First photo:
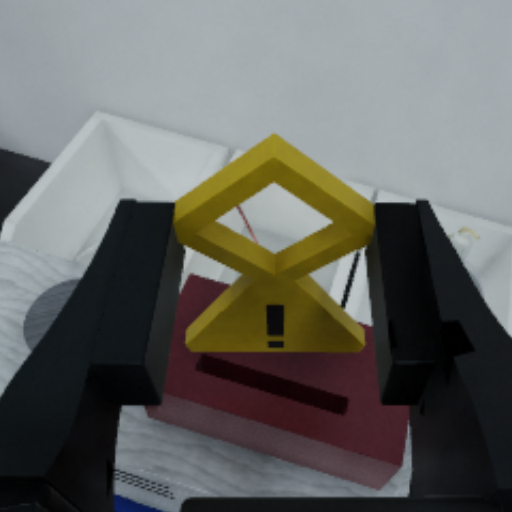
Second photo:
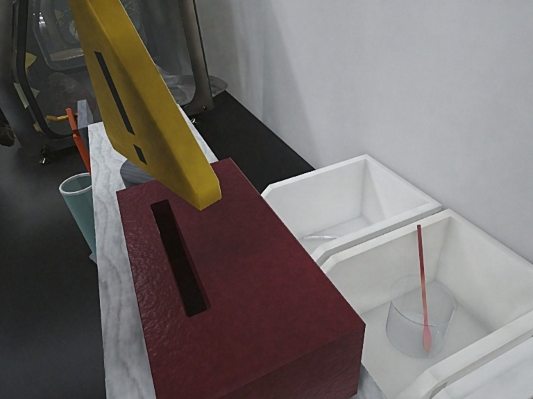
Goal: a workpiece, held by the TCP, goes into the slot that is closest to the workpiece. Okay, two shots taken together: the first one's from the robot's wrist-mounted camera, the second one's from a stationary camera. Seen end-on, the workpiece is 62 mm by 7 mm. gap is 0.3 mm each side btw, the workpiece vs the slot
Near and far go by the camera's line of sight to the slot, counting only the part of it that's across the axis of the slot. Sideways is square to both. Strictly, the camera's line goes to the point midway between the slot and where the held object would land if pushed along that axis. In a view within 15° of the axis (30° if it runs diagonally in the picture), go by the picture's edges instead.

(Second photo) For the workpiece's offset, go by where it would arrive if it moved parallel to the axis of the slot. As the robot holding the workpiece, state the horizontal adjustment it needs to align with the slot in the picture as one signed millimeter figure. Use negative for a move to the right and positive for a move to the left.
+2.6 mm
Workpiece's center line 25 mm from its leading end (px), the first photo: (275, 311)
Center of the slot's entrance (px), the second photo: (175, 246)
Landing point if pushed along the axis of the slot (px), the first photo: (271, 377)
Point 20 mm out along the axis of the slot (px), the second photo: (160, 201)

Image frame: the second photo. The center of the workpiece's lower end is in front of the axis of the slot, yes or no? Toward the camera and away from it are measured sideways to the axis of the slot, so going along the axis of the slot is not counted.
No
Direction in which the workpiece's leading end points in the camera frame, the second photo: [0.16, 0.81, 0.57]
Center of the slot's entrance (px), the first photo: (271, 384)
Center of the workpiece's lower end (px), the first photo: (275, 343)

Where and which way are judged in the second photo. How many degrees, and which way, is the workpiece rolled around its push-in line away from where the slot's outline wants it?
16.4° counterclockwise.

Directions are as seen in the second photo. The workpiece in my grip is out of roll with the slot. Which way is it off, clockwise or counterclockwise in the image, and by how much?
Counterclockwise, by 16.4°.
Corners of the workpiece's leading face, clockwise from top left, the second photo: (113, 150), (131, 142), (223, 199), (200, 212)
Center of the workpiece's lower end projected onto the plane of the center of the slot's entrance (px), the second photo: (181, 242)
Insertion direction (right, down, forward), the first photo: [-0.09, 0.58, 0.81]

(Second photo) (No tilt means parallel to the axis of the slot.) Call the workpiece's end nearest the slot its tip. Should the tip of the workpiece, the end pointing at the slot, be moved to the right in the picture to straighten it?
No

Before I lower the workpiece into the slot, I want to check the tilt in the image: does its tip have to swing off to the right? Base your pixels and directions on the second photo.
No
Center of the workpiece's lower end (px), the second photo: (159, 170)
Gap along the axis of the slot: 30.4 mm

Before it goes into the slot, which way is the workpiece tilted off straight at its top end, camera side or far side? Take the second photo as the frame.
Far side
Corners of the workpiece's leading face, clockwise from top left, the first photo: (191, 334), (359, 334), (361, 353), (189, 352)

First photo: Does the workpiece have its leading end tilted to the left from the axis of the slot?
No

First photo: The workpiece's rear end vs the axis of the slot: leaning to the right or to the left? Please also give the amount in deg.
3.3° left

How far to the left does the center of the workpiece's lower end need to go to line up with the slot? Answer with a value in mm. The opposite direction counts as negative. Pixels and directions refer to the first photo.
-0.5
